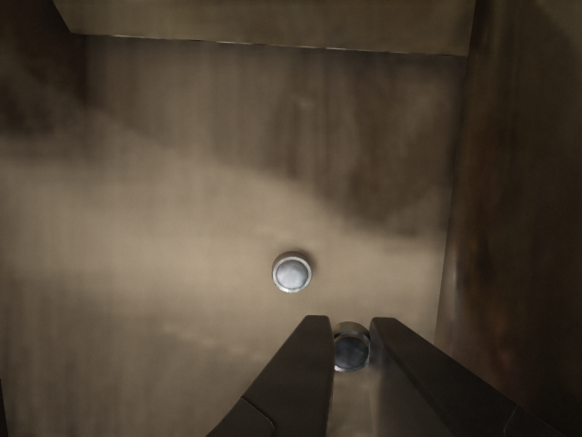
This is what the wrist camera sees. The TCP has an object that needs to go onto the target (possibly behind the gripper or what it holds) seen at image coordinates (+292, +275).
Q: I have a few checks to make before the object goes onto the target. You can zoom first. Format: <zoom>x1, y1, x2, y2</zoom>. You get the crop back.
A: <zoom>180, 207, 410, 437</zoom>
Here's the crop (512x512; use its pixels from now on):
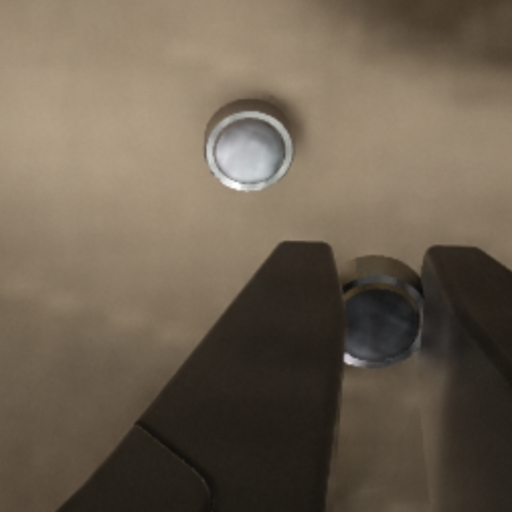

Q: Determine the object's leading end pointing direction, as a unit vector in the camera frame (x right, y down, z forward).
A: [-0.01, -0.33, 0.94]

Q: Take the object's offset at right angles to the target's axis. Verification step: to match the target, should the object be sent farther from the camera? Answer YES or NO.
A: NO

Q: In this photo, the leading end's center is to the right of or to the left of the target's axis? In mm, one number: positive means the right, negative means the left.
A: 8.9

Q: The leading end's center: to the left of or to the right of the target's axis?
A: Right

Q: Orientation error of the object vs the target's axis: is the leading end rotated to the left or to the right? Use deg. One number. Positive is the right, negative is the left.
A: 0

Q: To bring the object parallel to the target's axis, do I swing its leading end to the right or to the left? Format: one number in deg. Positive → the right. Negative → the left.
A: 0

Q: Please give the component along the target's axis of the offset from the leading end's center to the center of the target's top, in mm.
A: 24.6

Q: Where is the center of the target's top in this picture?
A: (249, 154)

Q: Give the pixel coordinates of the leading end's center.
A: (371, 302)

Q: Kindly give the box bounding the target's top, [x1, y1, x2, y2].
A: [204, 112, 294, 194]

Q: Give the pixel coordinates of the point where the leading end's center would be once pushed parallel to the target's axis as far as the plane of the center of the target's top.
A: (345, 170)

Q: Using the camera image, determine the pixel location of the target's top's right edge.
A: (294, 148)
